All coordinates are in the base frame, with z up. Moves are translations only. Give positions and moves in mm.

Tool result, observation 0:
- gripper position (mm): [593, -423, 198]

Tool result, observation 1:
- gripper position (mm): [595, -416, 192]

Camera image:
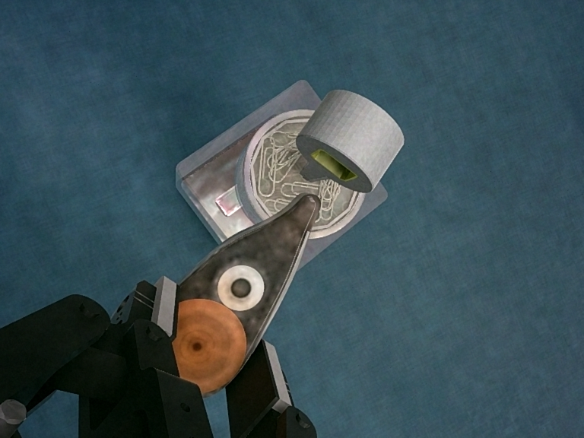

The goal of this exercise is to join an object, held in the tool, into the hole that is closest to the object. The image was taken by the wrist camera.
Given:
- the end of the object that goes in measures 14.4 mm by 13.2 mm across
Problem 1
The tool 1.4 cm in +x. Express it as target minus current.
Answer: [14, 0, 0]
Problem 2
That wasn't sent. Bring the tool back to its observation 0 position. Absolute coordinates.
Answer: [593, -423, 198]
